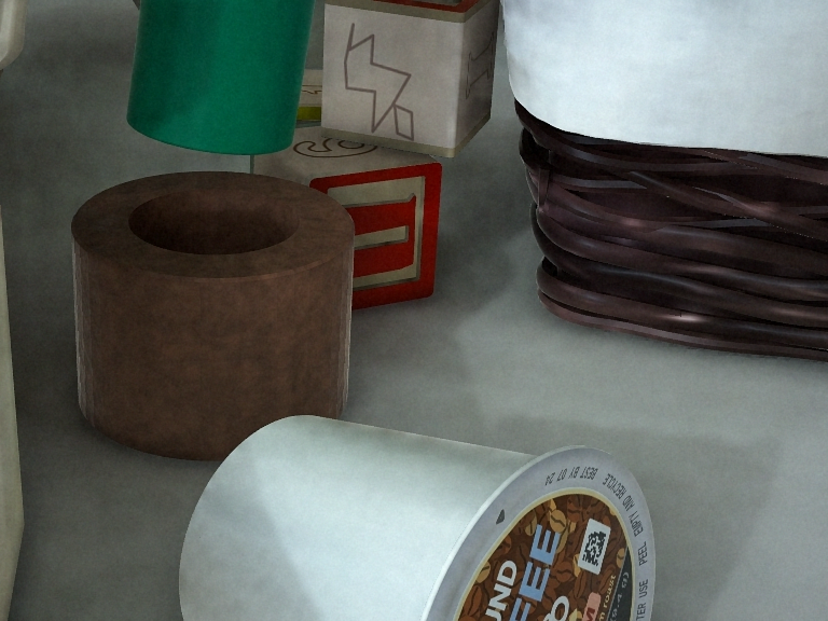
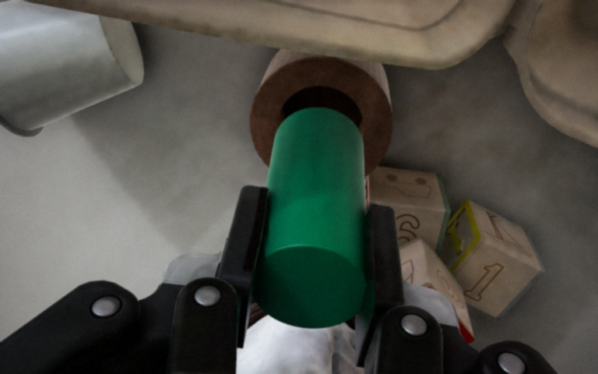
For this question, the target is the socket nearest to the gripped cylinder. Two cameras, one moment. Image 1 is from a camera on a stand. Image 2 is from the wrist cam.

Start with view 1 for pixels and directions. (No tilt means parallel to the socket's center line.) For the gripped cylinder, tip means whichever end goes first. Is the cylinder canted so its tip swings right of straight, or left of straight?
Left

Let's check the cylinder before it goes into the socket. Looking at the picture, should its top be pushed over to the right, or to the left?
Left

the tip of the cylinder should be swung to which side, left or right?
right

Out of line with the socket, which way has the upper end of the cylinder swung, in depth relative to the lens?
Away from the lens

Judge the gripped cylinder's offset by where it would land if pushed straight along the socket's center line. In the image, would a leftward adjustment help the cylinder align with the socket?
No

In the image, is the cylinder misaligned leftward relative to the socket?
Yes
